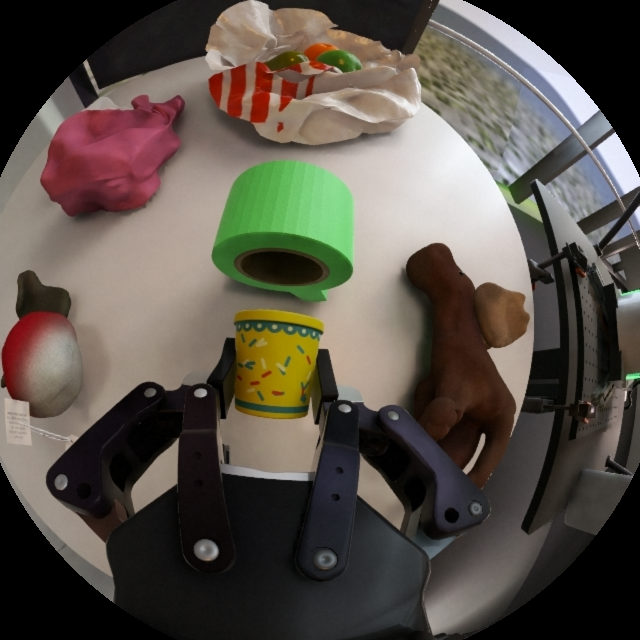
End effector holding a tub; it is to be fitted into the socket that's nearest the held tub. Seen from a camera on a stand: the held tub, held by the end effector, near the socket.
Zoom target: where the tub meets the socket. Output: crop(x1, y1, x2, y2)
crop(150, 150, 400, 400)
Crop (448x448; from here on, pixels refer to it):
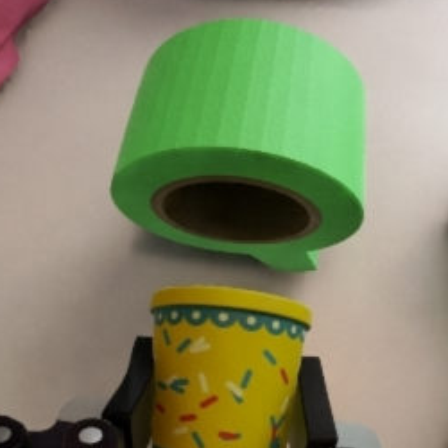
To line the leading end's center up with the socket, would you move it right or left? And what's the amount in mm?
Left, 2.2 mm
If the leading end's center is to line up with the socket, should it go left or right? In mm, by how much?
Left, 2.2 mm
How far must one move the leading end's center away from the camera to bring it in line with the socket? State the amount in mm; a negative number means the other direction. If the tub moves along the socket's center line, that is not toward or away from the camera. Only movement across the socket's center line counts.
6.5
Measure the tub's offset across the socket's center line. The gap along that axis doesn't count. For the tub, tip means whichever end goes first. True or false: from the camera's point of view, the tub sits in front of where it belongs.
True
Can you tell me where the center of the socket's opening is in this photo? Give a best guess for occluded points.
[235, 215]
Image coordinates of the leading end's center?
[231, 306]
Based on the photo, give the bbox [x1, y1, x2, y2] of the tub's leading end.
[151, 285, 312, 321]
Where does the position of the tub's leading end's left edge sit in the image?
[152, 297]
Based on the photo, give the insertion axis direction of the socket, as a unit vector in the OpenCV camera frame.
[0.07, -0.98, 0.20]
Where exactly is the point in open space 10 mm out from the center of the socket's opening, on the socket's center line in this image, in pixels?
[231, 244]
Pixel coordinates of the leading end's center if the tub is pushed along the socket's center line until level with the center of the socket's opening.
[243, 208]
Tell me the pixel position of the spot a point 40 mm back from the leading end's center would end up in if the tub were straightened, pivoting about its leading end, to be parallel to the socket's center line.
[219, 444]
